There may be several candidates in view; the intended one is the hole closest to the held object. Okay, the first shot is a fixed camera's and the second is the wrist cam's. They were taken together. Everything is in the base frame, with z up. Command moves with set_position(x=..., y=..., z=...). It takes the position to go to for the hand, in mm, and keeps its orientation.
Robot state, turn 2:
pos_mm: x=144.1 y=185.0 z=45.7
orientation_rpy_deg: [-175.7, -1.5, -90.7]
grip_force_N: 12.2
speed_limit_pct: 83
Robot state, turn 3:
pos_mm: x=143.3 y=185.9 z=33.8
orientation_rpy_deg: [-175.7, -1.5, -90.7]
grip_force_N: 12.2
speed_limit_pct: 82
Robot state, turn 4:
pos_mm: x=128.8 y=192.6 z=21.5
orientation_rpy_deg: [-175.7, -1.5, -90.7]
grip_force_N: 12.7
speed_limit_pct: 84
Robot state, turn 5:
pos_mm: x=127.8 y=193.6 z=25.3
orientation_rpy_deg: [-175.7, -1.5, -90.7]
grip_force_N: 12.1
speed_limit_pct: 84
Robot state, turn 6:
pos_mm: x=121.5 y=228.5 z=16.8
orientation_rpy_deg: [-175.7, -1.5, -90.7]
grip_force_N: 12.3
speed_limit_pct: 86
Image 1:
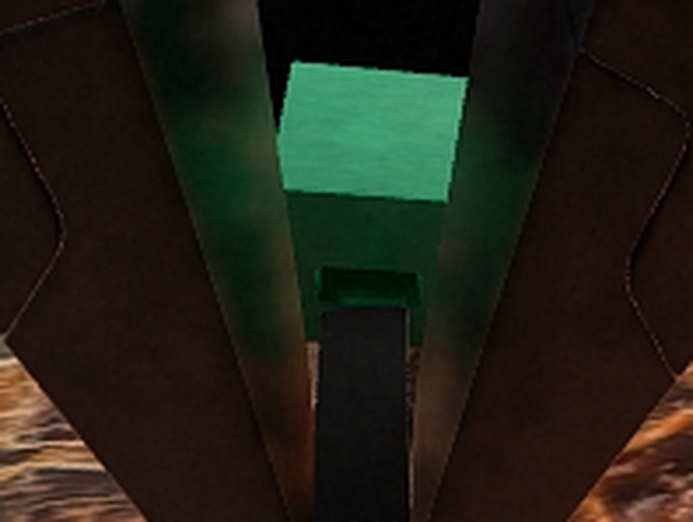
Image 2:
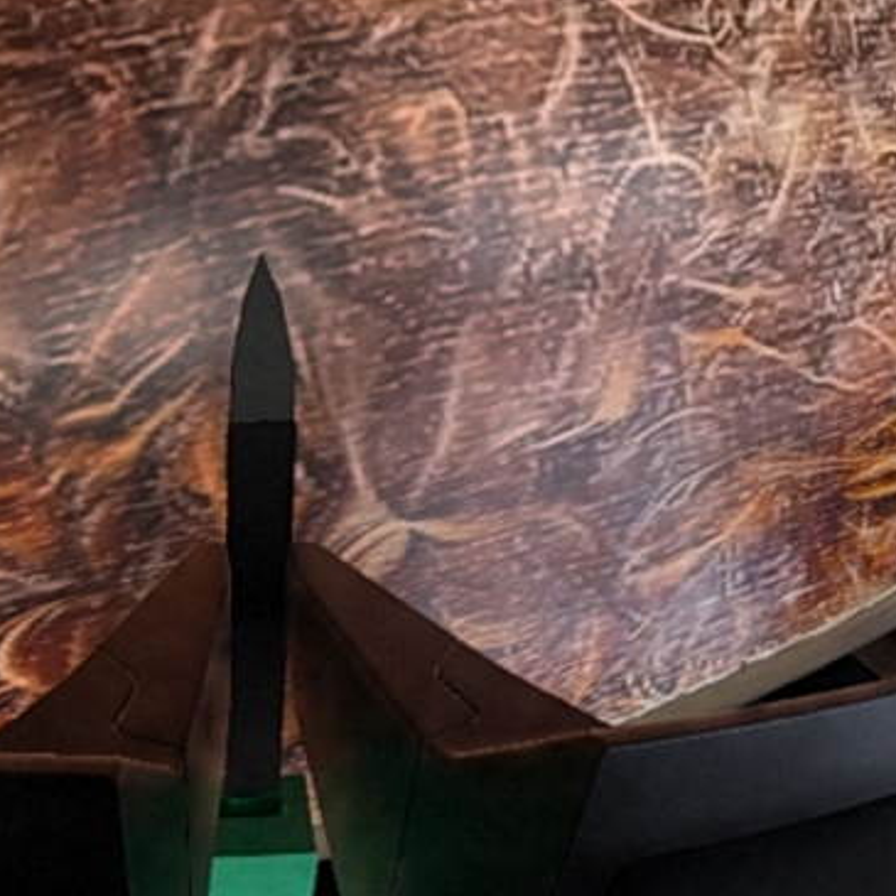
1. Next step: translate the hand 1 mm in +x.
set_position(x=122.5, y=228.5, z=16.8)
